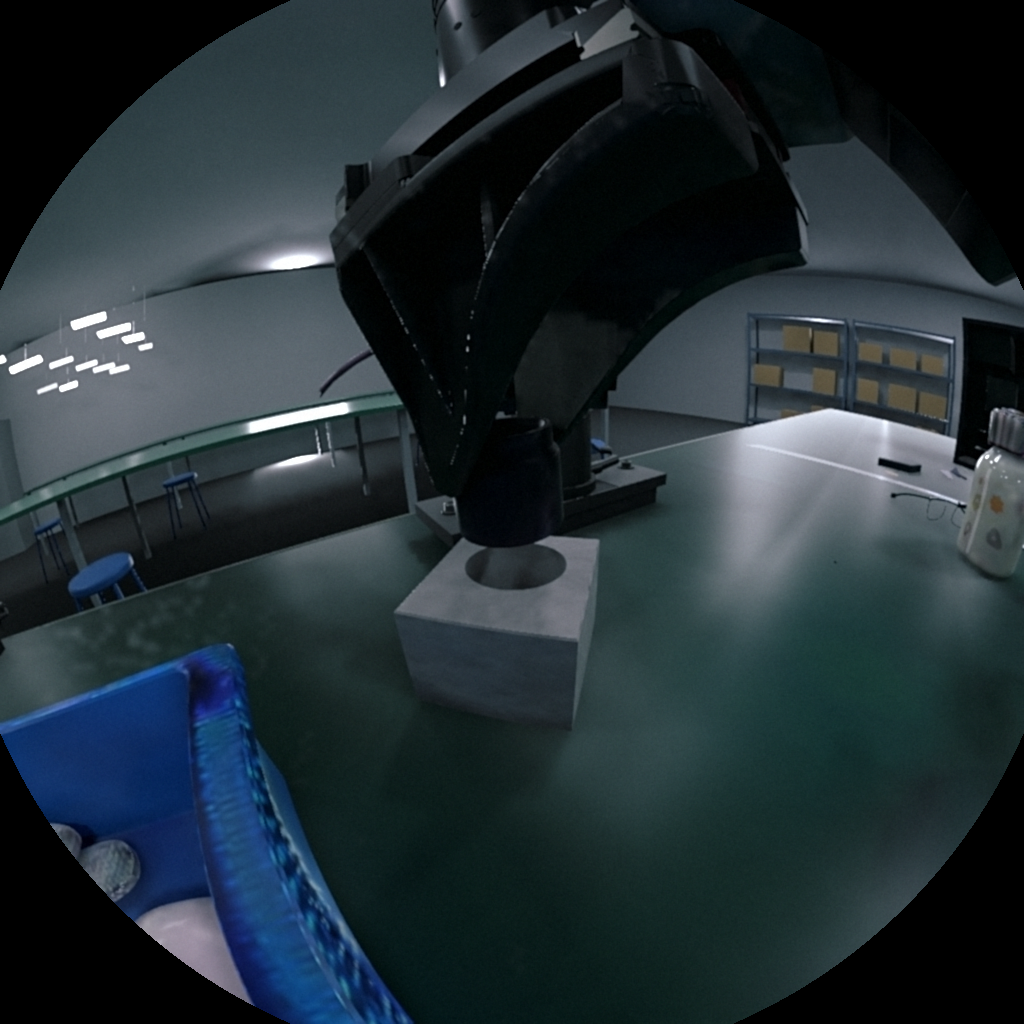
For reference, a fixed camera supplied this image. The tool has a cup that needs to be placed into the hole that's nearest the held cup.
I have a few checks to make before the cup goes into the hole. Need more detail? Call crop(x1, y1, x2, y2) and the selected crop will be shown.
crop(370, 430, 660, 720)
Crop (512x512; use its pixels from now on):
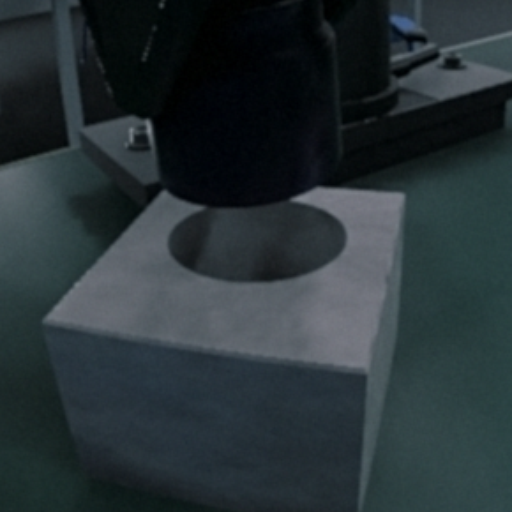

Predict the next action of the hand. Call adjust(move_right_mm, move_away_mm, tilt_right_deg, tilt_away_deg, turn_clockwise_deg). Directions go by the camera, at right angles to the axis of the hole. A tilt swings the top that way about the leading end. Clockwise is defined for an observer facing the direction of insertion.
adjust(0.7, 5.2, 4, 4, 0)
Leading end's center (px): (249, 165)
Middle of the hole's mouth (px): (257, 236)
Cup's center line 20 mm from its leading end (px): (236, 74)
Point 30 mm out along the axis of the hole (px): (250, 109)
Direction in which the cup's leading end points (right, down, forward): [0.12, 0.90, 0.42]
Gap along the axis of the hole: 19.6 mm
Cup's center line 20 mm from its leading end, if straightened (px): (244, 71)
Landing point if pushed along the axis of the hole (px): (254, 247)
